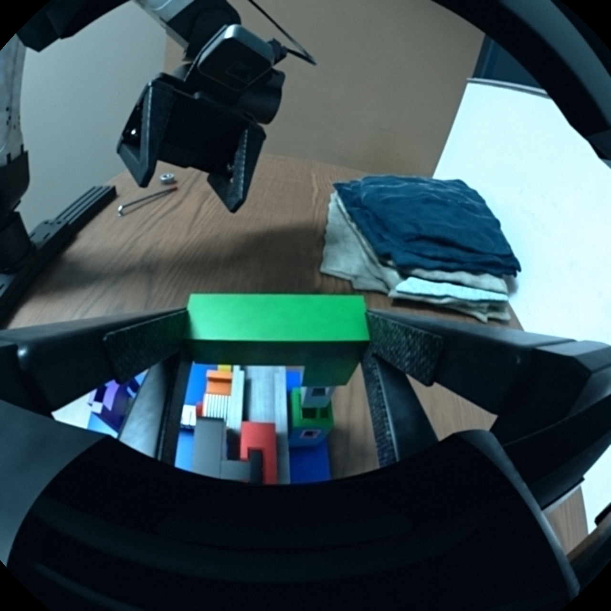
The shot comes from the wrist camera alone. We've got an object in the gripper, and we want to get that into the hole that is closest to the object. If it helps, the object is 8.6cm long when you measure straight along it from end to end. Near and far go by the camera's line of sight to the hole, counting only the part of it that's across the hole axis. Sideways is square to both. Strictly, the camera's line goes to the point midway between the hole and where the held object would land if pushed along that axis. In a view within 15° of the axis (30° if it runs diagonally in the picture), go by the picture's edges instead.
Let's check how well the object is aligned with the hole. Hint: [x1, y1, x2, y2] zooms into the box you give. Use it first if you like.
[270, 340, 370, 440]
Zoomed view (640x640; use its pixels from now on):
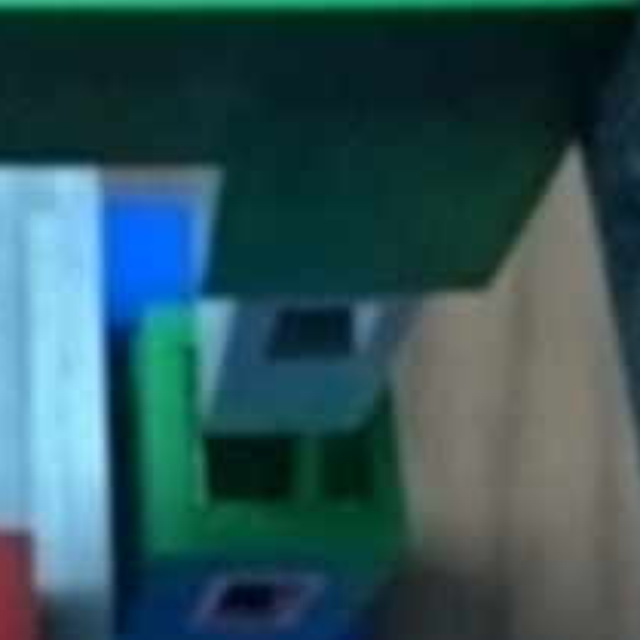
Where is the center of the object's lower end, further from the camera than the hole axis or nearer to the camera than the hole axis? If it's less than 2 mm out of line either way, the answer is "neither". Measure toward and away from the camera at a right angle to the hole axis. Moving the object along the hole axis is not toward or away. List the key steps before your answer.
Lower end at (270, 378), hole at (277, 427)
Gap along the axis ≈ 5.6 mm
Pushed straight in, it lands at (258, 401)
Its miss has a component of 14.2 px further from the camera
Scale that way ≈ 9.32 px/mm
Offset = 14.2 / 9.32 = 1.5 mm
So: neither
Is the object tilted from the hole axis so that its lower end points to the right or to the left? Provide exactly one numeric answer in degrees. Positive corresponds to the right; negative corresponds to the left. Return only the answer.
2
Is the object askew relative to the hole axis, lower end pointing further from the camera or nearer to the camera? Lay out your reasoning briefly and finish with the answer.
If it were straight, the object would be seen about 27° from end-on
It's seen about 19° from end-on
Its top leans 27 - 19 = 8° nearer to the camera, so its lower end points further from the camera
So: Further
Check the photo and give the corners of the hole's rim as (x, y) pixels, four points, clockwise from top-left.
(187, 349), (352, 351), (369, 505), (196, 506)
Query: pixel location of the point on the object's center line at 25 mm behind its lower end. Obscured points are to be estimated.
(301, 284)
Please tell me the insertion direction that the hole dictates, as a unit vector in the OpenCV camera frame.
[-0.18, 0.68, 0.71]
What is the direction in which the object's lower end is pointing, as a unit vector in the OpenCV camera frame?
[-0.08, 0.60, 0.79]
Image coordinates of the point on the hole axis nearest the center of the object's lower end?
(289, 404)
